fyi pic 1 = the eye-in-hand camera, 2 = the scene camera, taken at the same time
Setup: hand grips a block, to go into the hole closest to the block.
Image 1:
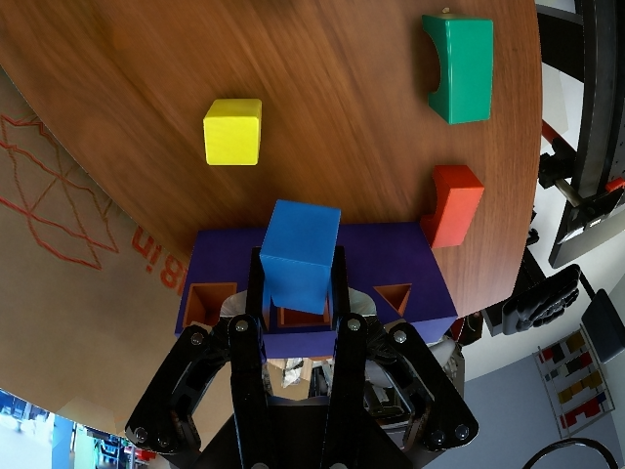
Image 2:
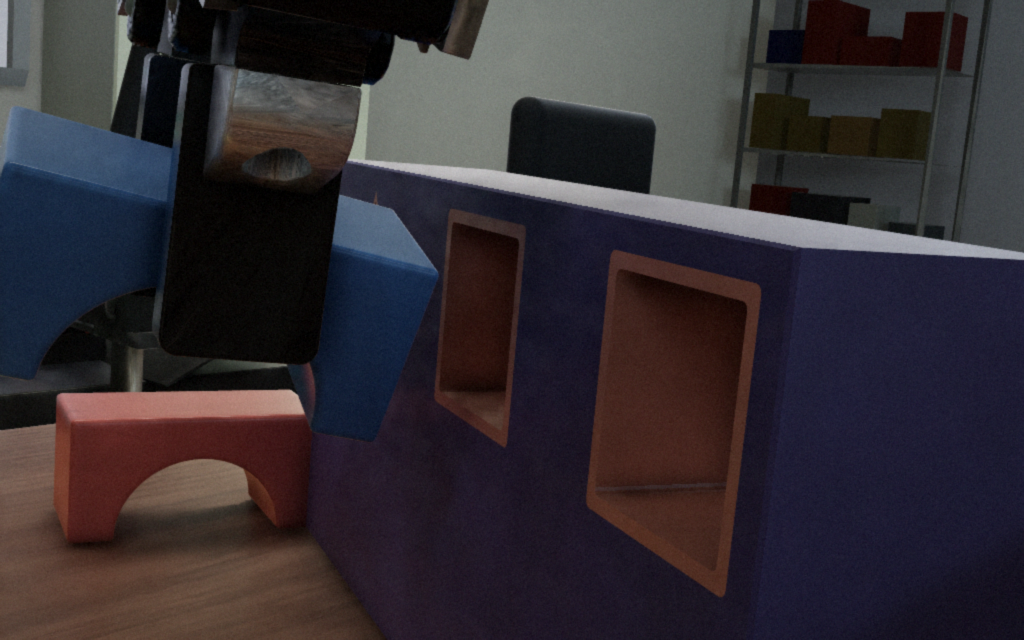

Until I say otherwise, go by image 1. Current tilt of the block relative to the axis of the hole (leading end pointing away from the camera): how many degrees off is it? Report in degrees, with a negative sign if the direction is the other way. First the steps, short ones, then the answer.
If it were straight, the block would be seen about 34° from end-on
It's seen about 23° from end-on
Its rear end leans 34 - 23 = 11° toward the camera, so its leading end points away from the camera
=> +11

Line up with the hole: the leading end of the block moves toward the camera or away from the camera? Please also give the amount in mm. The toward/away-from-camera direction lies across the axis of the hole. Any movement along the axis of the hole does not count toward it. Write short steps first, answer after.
Image 1: leading end at [303, 287], hole at [303, 302]
Image 2: leading end at [385, 322], hole at [476, 320]
Let g be the gap along the axis, d the offset away from image 1's camera, and s the offset to the right in image 1
s ≈ -0.1 mm
In image 1 it looks 8.6 mm out along the axis: 0.52 g + 0.85 d = 8.6
In image 2 it looks 14.4 mm out along the axis: 0.93 g + 0.08 d + 0.37 s = 14.4
Solving: g = 15.5 mm, d = 0.7 mm
=> Toward, 0.7 mm

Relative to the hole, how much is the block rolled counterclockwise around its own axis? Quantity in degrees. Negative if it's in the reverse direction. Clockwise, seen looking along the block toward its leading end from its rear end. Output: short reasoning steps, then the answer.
Across its leading end, its midline runs from [279, 283] to [327, 292]
Matched to the hole, that would run from [279, 289] to [327, 286]
So it's rolled about 15° clockwise
=> -15

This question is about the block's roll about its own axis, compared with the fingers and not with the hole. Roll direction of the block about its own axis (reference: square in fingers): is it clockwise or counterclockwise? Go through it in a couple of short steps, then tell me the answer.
Across its leading end, its midline runs from [279, 283] to [327, 292]
Square in the fingers, that would run from [279, 288] to [327, 287]
So it's rolled about 12° clockwise
=> Clockwise
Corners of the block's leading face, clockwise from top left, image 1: [285, 261], [331, 269], [323, 315], [273, 306]
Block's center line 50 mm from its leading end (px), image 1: [302, 243]
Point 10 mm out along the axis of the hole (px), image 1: [303, 293]
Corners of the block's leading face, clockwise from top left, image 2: [395, 207], [442, 273], [375, 446], [337, 363]
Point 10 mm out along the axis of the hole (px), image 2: [418, 319]
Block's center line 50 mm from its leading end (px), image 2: [59, 246]
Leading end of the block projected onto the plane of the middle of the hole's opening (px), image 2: [475, 324]
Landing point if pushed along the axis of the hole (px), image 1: [303, 301]

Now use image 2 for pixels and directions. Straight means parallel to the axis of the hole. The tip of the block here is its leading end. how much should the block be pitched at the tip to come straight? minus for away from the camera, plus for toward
+3°

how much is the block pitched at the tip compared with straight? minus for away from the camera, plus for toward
-3°
